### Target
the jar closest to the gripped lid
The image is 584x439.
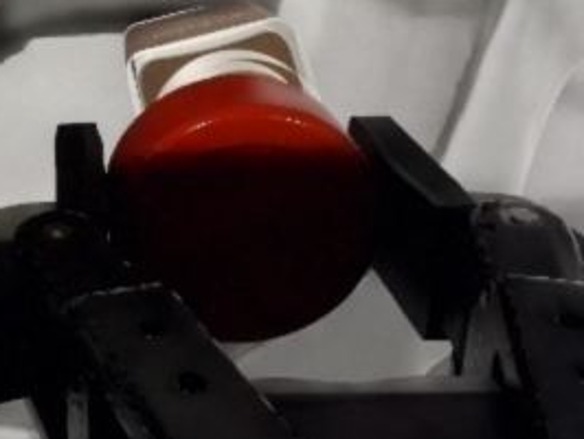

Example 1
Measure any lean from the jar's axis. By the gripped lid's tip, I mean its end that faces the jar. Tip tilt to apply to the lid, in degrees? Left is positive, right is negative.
-5°
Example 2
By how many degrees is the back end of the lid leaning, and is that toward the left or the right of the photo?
5°, toward the right.
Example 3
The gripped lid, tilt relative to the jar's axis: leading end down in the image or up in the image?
Up
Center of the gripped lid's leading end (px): (228, 190)
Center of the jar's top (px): (242, 145)
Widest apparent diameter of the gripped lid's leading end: 255 px
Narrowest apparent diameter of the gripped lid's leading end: 221 px
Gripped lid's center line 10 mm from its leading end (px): (240, 217)
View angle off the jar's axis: 15 degrees
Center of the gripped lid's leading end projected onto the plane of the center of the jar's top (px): (209, 145)
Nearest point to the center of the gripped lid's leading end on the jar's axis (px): (268, 190)
